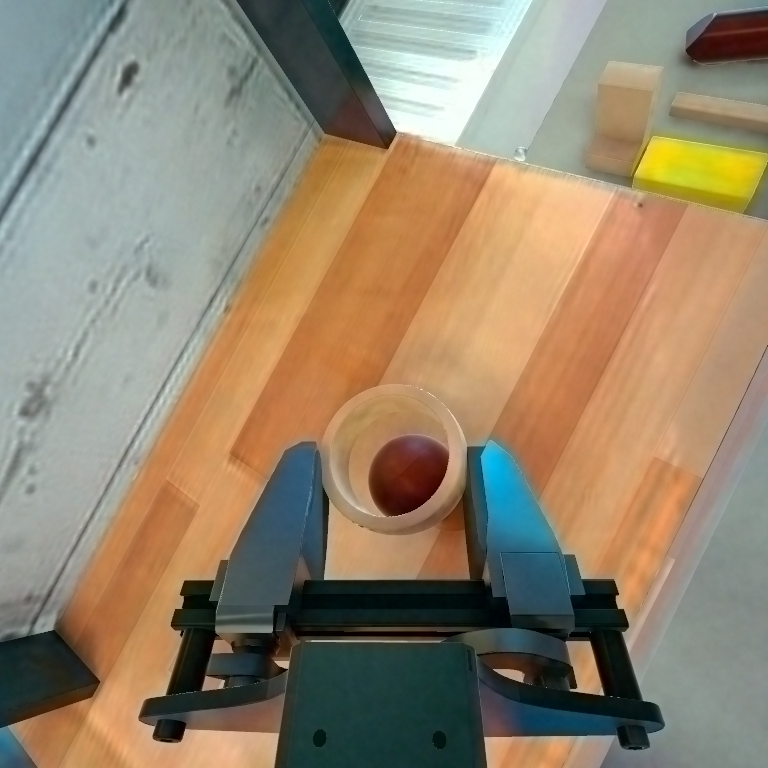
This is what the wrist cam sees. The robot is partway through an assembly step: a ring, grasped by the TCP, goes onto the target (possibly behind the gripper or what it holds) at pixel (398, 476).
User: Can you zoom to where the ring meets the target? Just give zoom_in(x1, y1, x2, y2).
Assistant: zoom_in(250, 330, 500, 580)
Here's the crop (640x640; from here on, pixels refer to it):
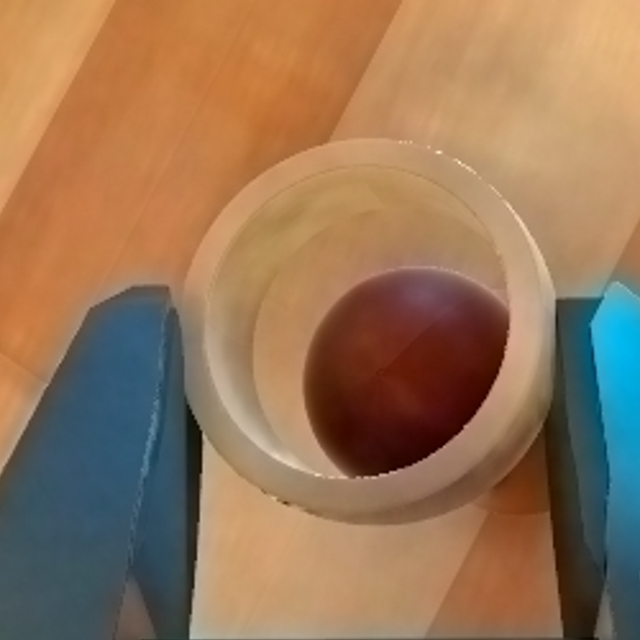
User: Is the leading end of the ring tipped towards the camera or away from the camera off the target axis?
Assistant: away
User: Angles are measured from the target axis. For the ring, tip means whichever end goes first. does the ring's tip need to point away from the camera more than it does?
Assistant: no
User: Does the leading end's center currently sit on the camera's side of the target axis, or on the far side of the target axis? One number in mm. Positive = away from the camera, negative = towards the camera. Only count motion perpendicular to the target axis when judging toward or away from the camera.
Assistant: -1
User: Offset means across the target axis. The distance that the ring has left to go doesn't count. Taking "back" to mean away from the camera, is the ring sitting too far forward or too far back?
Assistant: too far forward
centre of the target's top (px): (380, 375)
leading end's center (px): (387, 344)
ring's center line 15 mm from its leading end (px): (353, 316)
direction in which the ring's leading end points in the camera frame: [0.28, 0.35, 0.90]
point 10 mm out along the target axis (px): (351, 370)
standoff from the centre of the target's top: 4 mm
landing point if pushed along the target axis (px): (397, 347)
